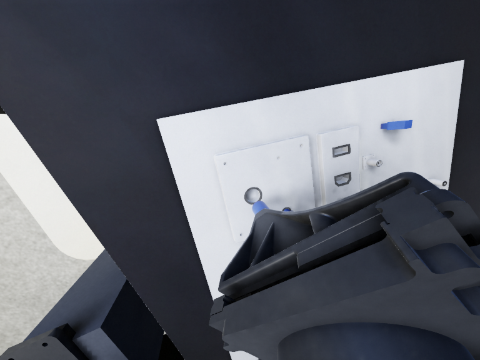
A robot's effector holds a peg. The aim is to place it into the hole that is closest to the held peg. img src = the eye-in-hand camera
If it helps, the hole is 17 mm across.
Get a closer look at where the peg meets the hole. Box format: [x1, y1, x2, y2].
[210, 160, 310, 260]
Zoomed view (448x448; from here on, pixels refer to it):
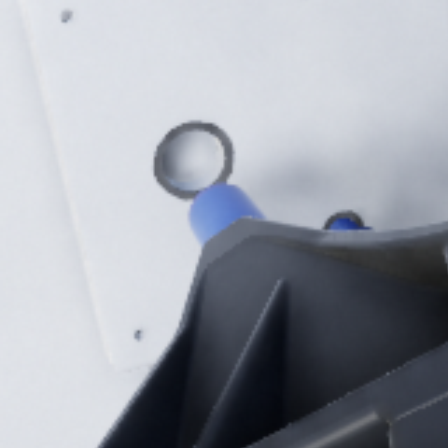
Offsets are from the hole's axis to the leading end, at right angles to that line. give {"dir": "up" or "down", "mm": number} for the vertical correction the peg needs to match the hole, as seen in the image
{"dir": "up", "mm": 6.0}
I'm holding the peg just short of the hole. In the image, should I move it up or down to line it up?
up
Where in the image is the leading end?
(220,214)
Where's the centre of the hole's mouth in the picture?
(194,161)
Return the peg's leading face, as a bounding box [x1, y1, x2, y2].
[187, 182, 252, 245]
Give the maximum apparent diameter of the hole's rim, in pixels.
65 px
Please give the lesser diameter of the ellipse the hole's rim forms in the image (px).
60 px
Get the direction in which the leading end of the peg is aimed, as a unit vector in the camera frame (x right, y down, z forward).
[-0.17, -0.23, 0.96]
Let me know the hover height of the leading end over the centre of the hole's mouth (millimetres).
21.4 mm
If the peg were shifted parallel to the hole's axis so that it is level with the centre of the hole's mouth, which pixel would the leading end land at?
(197,183)
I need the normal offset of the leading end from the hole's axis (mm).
6.1 mm
